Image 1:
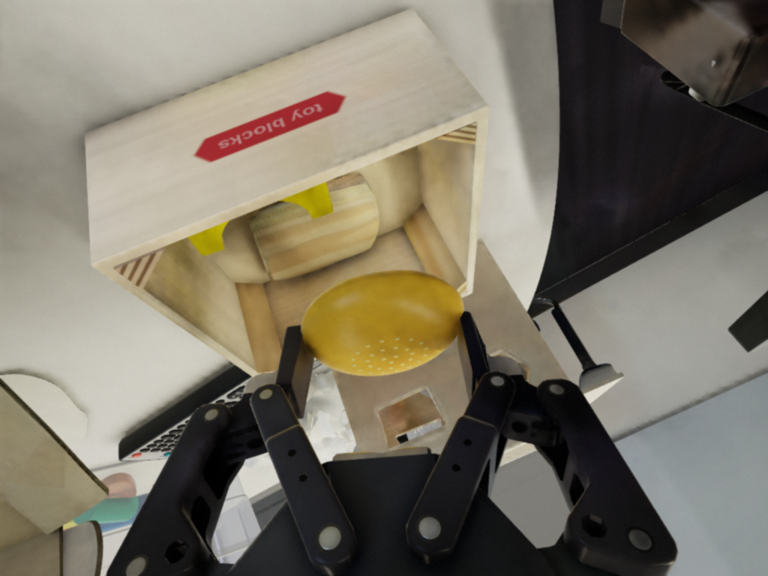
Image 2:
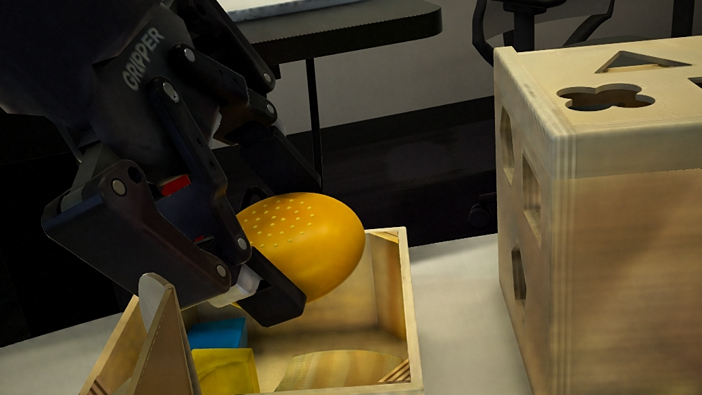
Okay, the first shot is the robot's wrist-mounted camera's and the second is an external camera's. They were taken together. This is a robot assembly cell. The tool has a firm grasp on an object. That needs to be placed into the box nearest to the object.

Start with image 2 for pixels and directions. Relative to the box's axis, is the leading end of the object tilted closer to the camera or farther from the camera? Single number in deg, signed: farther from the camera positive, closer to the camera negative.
10
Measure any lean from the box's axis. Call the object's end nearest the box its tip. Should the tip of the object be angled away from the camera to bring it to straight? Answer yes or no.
no
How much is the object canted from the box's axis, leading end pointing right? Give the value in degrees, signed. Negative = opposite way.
8
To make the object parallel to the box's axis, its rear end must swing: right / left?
right
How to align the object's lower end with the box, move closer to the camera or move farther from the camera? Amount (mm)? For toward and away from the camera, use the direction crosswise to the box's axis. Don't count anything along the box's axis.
closer, 8.2 mm
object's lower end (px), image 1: (382,315)
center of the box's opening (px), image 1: (342,283)
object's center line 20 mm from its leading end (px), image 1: (389,356)
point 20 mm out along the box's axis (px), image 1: (357,322)
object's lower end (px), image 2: (288,257)
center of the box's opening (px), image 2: (265,303)
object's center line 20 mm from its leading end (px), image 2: (277,223)
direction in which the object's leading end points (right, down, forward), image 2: [0.20, 0.80, 0.57]
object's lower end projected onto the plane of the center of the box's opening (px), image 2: (293,288)
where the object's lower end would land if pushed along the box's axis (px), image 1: (369,286)
